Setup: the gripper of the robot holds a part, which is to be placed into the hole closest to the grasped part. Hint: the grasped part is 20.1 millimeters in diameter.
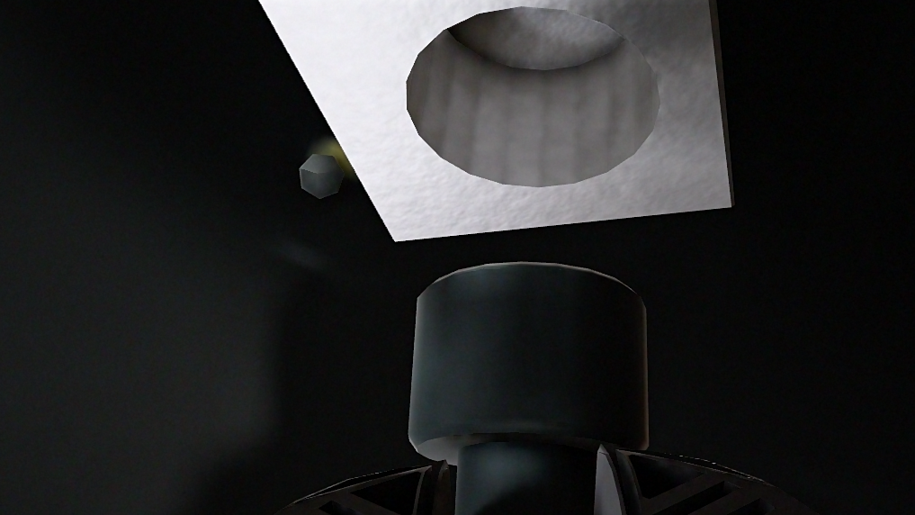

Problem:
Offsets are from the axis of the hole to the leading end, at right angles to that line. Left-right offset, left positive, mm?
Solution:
-1 mm

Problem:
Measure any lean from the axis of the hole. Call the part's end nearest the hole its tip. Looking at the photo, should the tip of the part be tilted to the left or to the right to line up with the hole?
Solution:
To the right.

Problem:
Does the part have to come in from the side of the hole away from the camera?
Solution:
Yes

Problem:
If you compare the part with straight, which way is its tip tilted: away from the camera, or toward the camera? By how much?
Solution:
Toward the camera, 14 degrees

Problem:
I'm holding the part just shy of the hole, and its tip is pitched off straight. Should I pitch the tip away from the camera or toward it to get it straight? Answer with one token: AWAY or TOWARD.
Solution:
AWAY
